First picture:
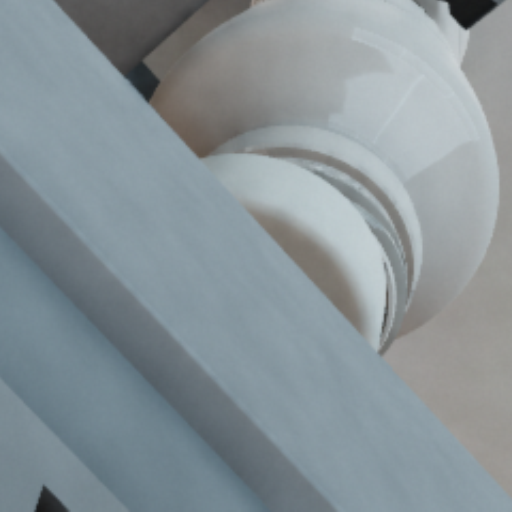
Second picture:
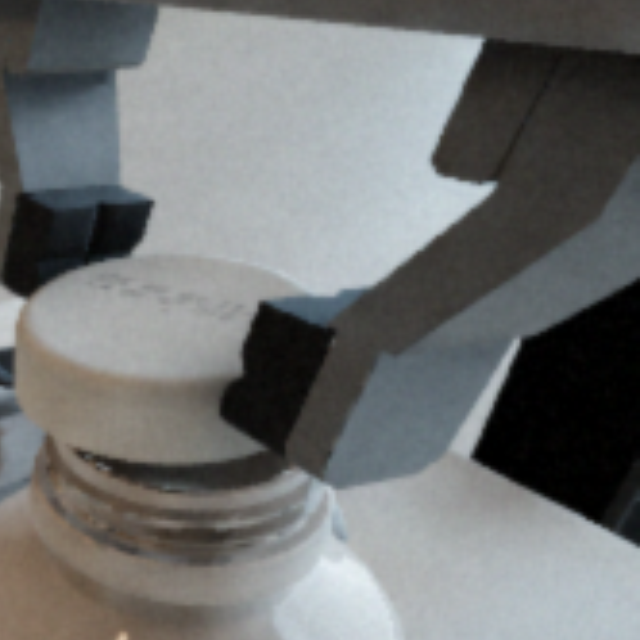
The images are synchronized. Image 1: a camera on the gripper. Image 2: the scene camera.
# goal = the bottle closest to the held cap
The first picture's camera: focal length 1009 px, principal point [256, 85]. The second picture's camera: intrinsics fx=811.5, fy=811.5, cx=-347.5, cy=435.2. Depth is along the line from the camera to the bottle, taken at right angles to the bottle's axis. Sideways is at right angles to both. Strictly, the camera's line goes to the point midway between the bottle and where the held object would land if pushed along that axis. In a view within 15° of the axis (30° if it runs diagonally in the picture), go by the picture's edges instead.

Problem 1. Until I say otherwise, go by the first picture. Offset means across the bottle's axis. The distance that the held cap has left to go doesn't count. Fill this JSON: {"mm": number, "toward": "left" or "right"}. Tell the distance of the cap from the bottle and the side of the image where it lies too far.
{"mm": 4.9, "toward": "left"}

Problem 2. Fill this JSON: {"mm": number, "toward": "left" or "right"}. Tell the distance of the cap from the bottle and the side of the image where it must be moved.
{"mm": 4.9, "toward": "right"}

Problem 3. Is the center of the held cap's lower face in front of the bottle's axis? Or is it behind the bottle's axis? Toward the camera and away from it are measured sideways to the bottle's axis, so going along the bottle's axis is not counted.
In front

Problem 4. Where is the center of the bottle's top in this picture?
[279, 296]

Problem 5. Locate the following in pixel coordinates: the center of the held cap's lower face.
[248, 280]

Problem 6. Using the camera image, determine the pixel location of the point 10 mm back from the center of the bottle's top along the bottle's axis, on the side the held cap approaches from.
[269, 332]

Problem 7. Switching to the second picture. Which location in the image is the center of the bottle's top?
[181, 420]

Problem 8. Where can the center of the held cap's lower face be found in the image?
[154, 385]

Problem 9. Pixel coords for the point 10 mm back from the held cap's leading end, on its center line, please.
[160, 328]

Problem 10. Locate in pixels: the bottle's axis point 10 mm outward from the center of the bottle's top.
[190, 363]

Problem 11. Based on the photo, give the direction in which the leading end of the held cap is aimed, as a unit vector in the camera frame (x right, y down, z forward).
[0.25, 0.79, 0.56]

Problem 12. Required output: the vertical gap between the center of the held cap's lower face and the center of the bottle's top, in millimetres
3.2 mm

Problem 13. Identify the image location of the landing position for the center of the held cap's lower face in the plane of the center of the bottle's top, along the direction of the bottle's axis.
[151, 402]

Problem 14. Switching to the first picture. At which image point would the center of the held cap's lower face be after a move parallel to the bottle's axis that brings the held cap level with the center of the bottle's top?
[252, 270]
